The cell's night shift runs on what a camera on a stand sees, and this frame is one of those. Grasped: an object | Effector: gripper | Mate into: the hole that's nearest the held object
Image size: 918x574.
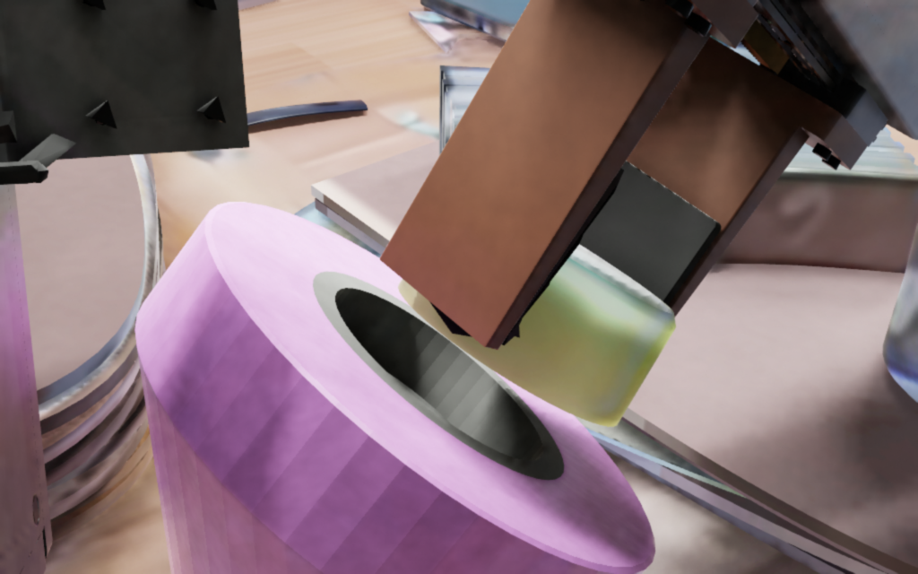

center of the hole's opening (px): [440, 371]
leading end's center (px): [508, 352]
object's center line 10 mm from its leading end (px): [536, 307]
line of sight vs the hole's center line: 75°
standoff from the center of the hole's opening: 12.3 mm
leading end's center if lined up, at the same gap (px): [479, 322]
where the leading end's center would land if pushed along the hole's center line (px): [468, 401]

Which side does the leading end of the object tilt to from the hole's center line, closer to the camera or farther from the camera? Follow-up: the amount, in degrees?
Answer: 2° closer

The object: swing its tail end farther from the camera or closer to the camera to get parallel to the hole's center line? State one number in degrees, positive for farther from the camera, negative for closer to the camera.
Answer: -2

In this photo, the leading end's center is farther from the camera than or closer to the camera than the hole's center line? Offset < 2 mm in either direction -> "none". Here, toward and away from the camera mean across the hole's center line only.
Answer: closer

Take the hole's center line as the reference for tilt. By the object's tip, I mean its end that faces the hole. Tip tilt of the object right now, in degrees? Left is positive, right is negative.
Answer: -6°

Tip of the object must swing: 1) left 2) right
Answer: 1
